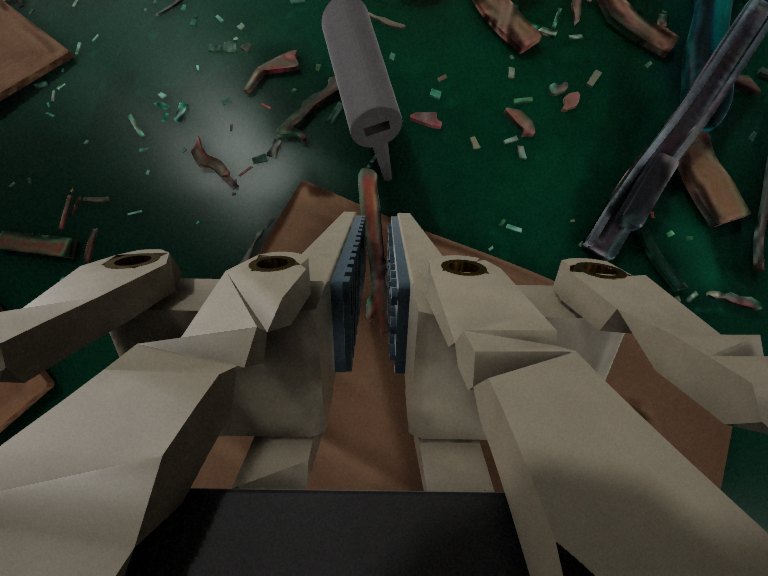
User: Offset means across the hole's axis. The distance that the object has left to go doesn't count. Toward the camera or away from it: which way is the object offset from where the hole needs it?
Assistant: Away
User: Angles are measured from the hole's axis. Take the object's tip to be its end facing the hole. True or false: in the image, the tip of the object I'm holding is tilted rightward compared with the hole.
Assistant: True
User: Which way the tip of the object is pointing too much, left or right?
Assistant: It points too much to the right.
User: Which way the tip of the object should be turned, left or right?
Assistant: It should be turned to the left.
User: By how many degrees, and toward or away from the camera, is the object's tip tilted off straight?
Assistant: 9.8 degrees, toward the camera.
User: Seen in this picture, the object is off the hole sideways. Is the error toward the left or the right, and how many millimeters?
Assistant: Toward the left, 7.2 mm
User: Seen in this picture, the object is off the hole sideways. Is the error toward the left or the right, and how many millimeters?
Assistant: Toward the left, 7.2 mm
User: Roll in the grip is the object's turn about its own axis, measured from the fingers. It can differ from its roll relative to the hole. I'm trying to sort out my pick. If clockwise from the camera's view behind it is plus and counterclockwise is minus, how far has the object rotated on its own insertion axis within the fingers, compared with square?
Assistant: -8.0°
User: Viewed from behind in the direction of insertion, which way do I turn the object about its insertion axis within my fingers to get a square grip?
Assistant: Clockwise
